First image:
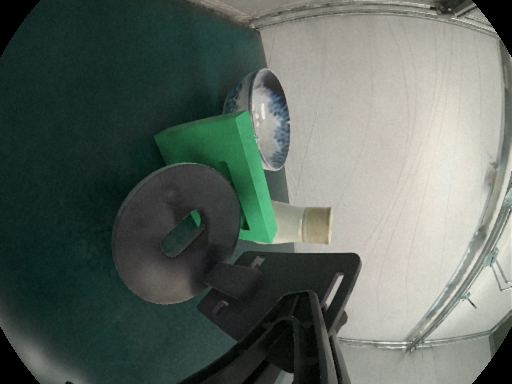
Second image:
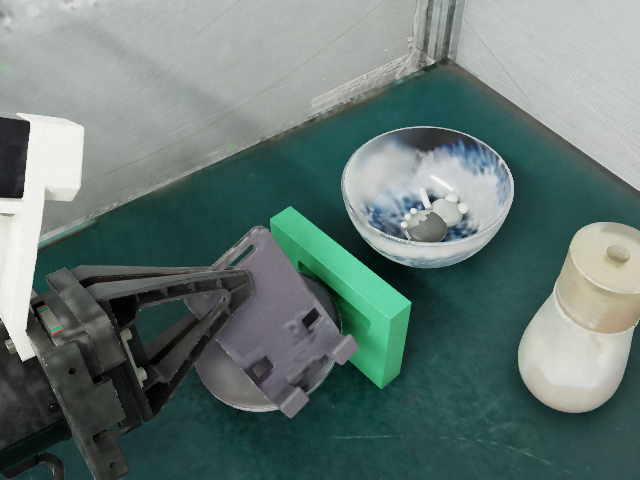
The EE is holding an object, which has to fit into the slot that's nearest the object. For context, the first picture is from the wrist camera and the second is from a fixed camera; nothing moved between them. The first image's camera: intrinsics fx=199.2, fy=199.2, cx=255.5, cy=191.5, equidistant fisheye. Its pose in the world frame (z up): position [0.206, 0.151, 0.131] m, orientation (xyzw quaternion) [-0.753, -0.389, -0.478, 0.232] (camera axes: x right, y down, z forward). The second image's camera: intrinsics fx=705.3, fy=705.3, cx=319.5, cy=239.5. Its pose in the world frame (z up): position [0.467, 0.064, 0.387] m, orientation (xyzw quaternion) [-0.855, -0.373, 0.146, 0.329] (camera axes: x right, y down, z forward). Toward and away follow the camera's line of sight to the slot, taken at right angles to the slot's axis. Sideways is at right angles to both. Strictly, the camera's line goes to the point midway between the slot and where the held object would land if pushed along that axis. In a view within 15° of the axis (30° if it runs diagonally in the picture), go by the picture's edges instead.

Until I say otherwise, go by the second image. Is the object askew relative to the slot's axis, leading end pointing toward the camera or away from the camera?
toward

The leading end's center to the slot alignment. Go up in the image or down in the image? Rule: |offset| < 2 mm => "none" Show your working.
Leading end at (320, 284), slot at (332, 294)
Gap along the axis ≈ 3.3 mm
Pushed straight in, it lands at (324, 281)
Its miss has a component of 15.1 px up in the image
Scale that way ≈ 1.69 px/mm
Offset = 15.1 / 1.69 = 8.9 mm
Answer: down

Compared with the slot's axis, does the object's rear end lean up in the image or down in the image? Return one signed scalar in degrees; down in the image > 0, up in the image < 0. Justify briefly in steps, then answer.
Leading end at (320, 284)
50 mm back along its center line: (259, 344)
If it were straight, that would be at (254, 332)
The difference has a component of 12.6 px down in the image
At about 1.77 px/mm, that's 12.6 / 1.77 = 7.1 mm
Its rear end leans asin(7.1 / 50) = 8° that way, so its leading end points up in the image
Answer: 8

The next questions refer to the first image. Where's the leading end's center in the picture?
(234, 194)

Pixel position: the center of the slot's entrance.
(233, 199)

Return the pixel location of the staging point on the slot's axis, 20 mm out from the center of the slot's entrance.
(220, 218)

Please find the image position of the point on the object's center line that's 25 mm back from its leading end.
(208, 218)

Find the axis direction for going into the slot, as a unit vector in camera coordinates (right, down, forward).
[0.36, -0.59, 0.72]

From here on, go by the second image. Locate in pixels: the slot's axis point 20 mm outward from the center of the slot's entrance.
(308, 312)

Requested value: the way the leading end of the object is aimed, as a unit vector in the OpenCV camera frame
[0.69, -0.67, 0.27]

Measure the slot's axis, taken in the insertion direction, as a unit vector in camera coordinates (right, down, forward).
[0.73, -0.50, 0.45]

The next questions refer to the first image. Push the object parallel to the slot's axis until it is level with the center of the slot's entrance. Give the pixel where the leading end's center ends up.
(236, 191)
